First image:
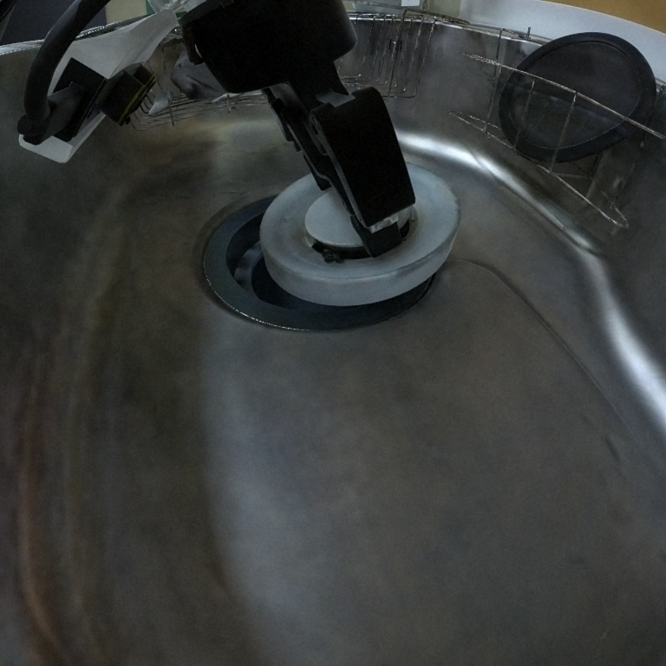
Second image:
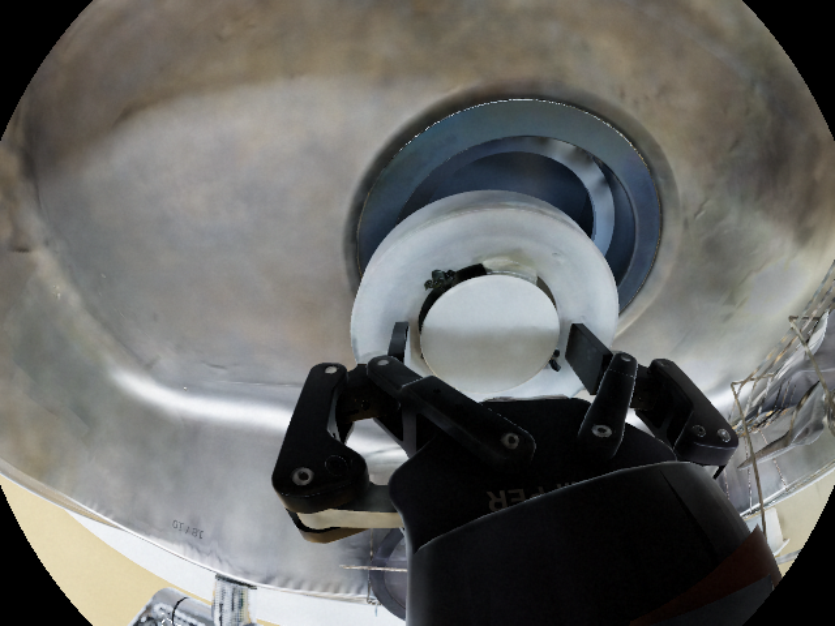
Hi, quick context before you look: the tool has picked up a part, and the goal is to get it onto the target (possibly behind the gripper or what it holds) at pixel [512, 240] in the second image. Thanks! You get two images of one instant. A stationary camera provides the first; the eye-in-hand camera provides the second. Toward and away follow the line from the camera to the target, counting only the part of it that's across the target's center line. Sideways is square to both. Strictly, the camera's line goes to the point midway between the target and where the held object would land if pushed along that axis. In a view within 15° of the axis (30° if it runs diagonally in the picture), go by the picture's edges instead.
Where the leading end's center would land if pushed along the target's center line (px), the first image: (351, 280)
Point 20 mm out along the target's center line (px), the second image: (519, 258)
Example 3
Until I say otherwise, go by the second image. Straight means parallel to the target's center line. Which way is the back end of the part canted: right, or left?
It's canted right.
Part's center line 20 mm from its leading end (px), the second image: (495, 343)
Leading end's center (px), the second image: (488, 321)
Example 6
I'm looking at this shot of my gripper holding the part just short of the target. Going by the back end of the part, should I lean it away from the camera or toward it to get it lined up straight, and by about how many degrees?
Away from the camera, 15°
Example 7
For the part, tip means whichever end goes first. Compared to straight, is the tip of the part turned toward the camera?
No
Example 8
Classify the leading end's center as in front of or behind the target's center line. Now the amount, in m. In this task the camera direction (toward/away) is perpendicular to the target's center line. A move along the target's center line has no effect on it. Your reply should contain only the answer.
Behind, 0.011 m
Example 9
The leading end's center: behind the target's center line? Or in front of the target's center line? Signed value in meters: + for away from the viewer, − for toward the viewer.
+0.011
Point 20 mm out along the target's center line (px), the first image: (320, 251)
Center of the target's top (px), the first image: (319, 270)
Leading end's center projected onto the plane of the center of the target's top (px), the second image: (477, 265)
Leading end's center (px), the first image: (356, 227)
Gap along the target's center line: 0.052 m
